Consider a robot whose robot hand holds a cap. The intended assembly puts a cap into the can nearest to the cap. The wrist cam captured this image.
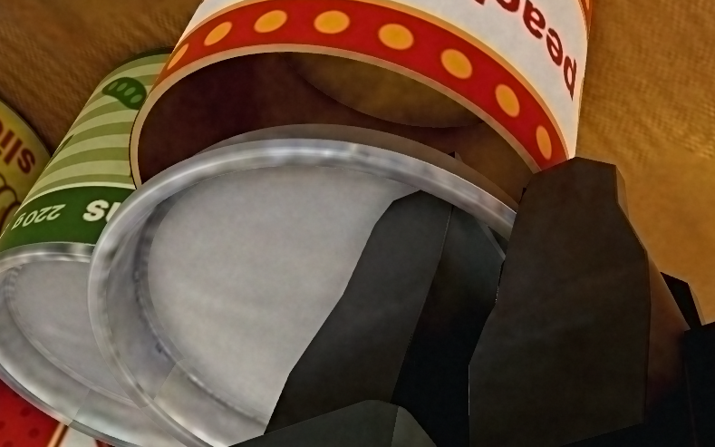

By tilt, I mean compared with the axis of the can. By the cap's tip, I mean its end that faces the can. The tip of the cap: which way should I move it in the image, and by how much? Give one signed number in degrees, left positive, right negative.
-3°

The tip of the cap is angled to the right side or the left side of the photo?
It is angled to the left side.

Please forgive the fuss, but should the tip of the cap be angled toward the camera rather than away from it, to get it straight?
Yes

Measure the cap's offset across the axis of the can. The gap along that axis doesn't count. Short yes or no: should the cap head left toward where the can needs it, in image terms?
Yes

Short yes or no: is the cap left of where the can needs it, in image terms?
No

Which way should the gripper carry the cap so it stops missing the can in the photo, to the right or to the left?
It should carry it to the left.
